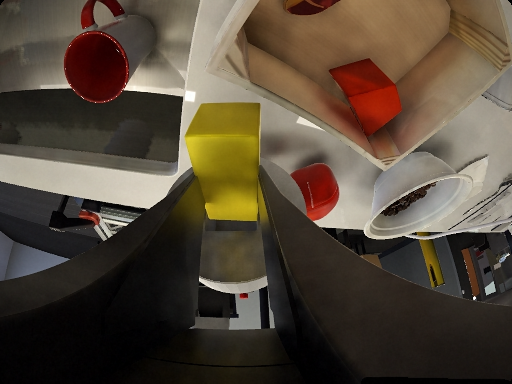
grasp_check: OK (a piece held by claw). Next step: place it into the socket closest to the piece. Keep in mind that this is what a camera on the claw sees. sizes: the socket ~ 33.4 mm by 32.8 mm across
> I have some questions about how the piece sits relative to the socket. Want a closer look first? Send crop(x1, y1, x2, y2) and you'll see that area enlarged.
crop(160, 90, 350, 280)
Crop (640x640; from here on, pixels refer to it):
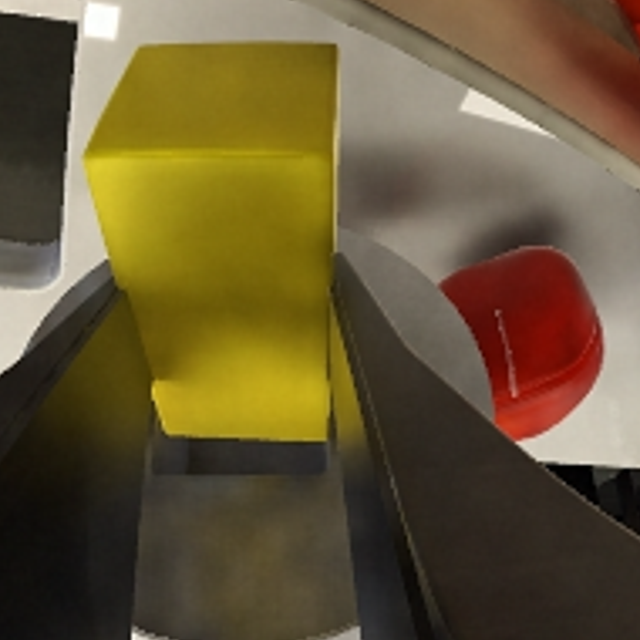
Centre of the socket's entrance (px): (241, 397)
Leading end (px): (254, 373)
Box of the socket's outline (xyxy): [149, 326, 330, 475]
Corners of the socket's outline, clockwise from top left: (164, 330), (325, 326), (330, 473), (149, 475)
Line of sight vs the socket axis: 30.1 deg
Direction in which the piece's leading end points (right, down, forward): [0.01, 0.62, 0.78]
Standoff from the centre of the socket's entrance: 8.4 mm
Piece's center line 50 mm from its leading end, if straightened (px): (226, 172)
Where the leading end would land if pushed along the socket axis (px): (257, 396)
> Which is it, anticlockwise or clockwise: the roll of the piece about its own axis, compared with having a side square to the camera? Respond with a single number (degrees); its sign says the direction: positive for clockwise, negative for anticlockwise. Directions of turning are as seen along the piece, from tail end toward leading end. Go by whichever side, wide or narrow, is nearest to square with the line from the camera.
12.6
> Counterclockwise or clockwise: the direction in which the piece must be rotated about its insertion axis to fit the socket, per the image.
counterclockwise
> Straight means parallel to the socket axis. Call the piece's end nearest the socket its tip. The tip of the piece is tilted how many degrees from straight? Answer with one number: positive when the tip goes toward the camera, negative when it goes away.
+4.9°
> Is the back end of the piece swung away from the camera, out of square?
Yes
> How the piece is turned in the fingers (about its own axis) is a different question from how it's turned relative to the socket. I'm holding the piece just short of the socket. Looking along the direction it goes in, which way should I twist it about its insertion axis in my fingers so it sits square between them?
Counterclockwise
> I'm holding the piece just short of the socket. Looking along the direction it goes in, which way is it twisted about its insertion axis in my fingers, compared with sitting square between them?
Clockwise
